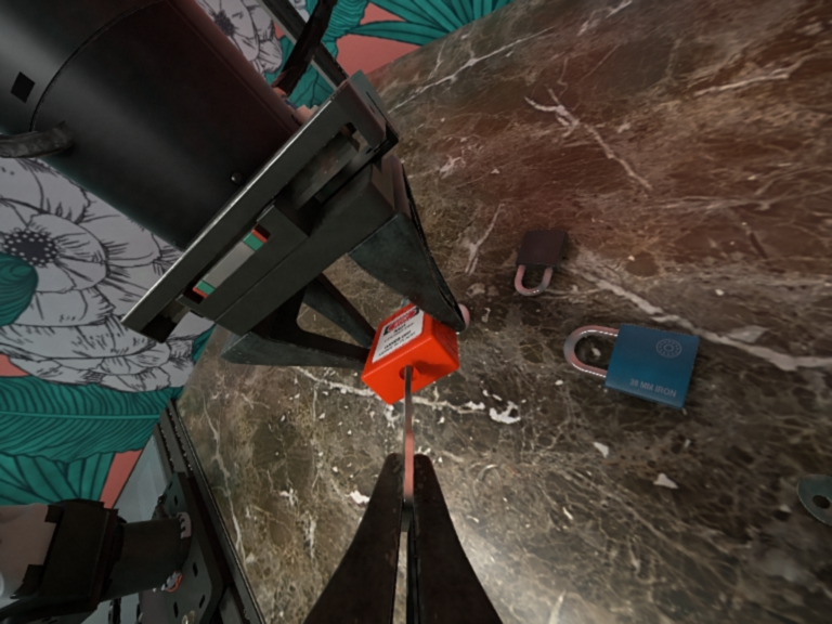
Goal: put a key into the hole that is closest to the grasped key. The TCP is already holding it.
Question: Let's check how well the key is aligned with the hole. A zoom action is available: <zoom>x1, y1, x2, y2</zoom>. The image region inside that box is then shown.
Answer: <zoom>350, 320, 460, 430</zoom>
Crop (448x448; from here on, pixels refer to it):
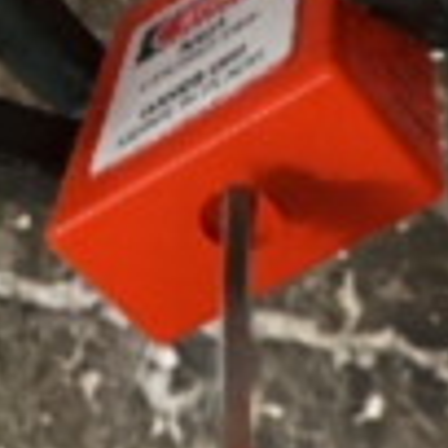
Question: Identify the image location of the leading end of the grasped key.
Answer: [235, 191]
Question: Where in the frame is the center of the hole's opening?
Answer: [239, 220]
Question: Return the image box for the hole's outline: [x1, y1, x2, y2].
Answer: [198, 188, 279, 251]
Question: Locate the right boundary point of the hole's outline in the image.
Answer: [279, 225]
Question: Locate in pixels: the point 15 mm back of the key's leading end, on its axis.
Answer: [233, 307]
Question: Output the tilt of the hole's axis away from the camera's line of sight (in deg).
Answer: 40.8
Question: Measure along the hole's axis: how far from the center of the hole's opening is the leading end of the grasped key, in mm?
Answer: 2.3 mm
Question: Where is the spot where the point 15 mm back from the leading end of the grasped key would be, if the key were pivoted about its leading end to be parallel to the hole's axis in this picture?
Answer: [220, 300]
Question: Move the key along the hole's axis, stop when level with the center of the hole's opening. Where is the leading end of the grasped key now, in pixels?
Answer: [237, 177]
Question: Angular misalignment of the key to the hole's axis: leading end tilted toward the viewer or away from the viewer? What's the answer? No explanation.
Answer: Toward
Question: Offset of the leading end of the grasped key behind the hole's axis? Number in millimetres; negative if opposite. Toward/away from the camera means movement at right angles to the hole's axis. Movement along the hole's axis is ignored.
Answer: -5.5
